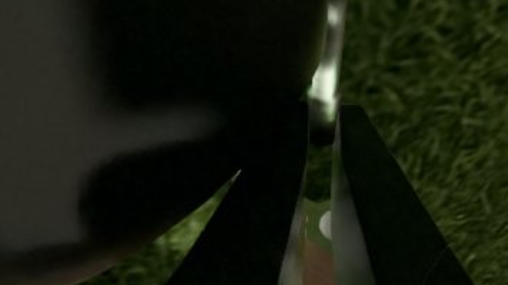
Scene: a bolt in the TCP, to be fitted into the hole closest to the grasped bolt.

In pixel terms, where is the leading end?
(321, 133)

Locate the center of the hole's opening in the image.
(340, 225)

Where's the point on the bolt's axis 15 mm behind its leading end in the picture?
(326, 69)

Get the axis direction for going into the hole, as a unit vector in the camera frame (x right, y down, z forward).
[-0.03, 0.76, 0.65]

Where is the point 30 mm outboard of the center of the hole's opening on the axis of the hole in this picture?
(351, 121)

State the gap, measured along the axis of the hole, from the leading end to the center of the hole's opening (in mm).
29.3

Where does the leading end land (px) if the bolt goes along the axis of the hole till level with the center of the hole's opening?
(314, 235)

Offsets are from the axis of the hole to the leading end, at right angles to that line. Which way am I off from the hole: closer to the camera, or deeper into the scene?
Closer to the camera.

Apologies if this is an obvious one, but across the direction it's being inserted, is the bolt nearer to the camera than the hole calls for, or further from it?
nearer

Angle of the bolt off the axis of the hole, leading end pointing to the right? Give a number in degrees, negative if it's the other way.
-1
